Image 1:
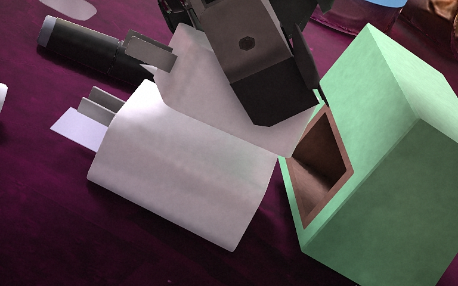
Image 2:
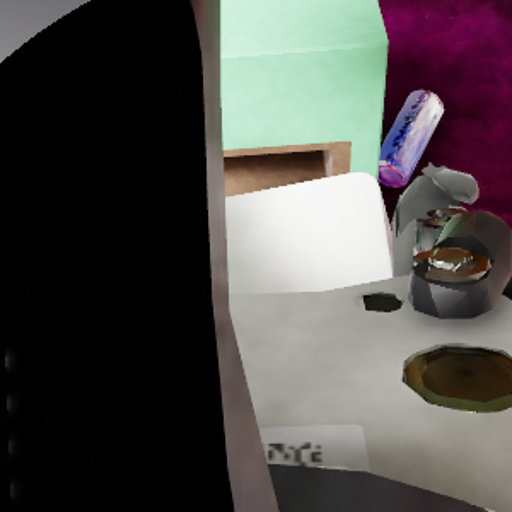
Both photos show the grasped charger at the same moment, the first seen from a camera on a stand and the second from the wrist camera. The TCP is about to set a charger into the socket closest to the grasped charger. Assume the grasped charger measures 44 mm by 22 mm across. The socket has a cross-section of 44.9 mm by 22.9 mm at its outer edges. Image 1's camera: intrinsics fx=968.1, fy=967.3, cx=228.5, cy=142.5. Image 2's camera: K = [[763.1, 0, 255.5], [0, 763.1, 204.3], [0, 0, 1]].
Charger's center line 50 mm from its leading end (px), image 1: (163, 56)
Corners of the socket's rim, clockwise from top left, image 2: (166, 161), (332, 149), (331, 206), (178, 217)
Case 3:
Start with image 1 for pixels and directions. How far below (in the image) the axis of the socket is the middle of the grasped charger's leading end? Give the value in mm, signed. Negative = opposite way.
-9.9
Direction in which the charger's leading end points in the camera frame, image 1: [0.88, 0.38, 0.28]
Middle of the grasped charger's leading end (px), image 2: (294, 210)
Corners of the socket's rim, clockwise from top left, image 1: (325, 111), (346, 170), (306, 217), (289, 154)
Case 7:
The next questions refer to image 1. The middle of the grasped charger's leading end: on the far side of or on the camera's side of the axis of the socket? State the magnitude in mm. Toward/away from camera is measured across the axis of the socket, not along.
Camera's side, 14.6 mm
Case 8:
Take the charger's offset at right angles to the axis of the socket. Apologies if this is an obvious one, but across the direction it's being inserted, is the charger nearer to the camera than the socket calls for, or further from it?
nearer
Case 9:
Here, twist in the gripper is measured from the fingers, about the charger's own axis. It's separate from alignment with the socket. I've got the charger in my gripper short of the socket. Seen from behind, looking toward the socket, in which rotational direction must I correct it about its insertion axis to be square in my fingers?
Clockwise
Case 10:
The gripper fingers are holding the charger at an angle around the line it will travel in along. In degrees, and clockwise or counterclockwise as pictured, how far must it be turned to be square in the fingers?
11 degrees, clockwise
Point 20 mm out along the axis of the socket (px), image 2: (254, 238)
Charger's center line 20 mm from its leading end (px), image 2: (299, 281)
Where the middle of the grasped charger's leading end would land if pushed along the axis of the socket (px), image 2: (288, 144)
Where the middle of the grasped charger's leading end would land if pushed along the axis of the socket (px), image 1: (345, 148)
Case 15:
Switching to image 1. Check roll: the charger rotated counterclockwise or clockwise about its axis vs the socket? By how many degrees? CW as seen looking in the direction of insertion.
Counterclockwise, 13°
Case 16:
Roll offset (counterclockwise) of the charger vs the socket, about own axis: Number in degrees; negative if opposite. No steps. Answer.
13
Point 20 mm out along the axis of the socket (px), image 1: (273, 135)
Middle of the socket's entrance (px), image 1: (316, 162)
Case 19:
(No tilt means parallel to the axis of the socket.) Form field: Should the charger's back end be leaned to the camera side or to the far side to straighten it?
The back end should be leaned 4° to the camera side.
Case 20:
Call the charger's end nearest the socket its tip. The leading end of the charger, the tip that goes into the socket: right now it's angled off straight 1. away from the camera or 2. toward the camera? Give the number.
2
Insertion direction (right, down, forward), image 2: [-0.04, -0.73, 0.68]
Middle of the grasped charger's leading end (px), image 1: (292, 115)
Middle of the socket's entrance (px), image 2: (252, 184)
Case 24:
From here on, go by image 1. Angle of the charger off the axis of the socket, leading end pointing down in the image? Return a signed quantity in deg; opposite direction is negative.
-8
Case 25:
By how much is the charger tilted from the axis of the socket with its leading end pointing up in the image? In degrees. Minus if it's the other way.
8
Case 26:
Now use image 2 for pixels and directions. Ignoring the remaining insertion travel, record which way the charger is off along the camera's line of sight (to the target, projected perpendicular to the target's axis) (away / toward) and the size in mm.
Toward, 14.1 mm
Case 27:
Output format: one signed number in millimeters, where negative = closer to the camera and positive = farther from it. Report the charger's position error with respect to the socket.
-14.1
